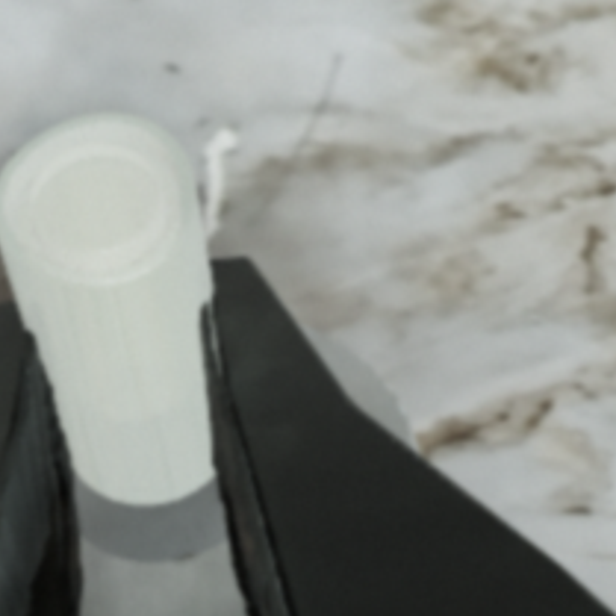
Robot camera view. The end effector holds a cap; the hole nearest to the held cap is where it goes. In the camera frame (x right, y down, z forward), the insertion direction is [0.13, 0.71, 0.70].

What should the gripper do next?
Swing the cap's rear end 16 degrees further from the camera, pivoting on its leading end. Then slide it straight in.
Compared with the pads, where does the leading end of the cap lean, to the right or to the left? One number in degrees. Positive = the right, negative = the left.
0
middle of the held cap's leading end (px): (149, 426)
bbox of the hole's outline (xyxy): [65, 407, 265, 562]
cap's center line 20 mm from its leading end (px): (121, 311)
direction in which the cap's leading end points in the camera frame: [0.07, 0.50, 0.86]
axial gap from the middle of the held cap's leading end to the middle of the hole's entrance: 7.6 mm
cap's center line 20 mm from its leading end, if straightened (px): (110, 259)
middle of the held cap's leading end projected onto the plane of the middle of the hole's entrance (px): (162, 483)
